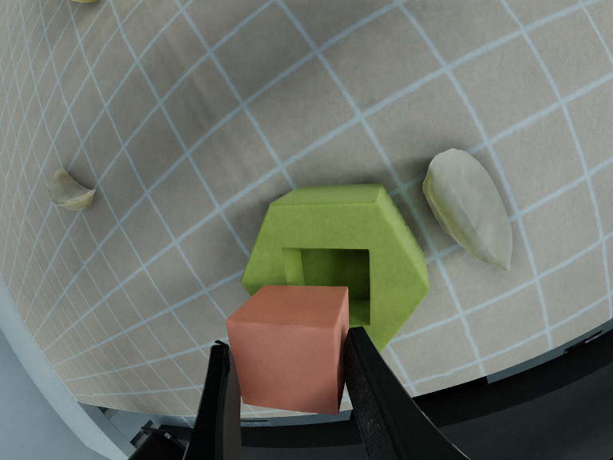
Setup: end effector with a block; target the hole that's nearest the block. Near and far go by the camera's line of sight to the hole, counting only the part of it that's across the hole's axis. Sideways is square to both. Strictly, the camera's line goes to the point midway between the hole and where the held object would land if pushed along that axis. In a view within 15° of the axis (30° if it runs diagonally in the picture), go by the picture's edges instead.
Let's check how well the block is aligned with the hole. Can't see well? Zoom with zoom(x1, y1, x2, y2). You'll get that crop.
zoom(190, 140, 460, 410)
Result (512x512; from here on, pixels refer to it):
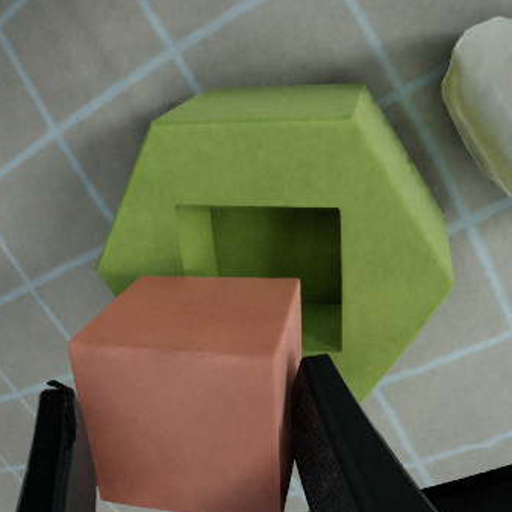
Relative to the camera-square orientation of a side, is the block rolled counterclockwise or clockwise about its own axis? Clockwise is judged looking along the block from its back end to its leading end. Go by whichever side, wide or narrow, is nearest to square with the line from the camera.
counterclockwise
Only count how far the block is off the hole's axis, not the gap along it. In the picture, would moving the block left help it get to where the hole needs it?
No
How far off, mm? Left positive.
0.6 mm
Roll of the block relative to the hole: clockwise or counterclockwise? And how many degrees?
counterclockwise, 1 degree
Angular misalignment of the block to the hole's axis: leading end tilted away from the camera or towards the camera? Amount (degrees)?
away, 10 degrees
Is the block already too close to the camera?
No
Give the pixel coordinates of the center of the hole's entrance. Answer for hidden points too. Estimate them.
(260, 281)
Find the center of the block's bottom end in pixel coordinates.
(223, 350)
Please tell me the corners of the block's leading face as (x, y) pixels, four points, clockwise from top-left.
(140, 274), (300, 276), (303, 419), (157, 409)
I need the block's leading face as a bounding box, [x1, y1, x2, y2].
[140, 274, 303, 419]
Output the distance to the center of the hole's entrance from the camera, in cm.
12.5 cm
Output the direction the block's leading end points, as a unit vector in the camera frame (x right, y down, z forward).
[0.23, -0.16, 0.96]
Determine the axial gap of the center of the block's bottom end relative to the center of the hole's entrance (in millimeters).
8.9 mm
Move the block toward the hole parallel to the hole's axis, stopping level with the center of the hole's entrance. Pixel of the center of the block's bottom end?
(234, 328)
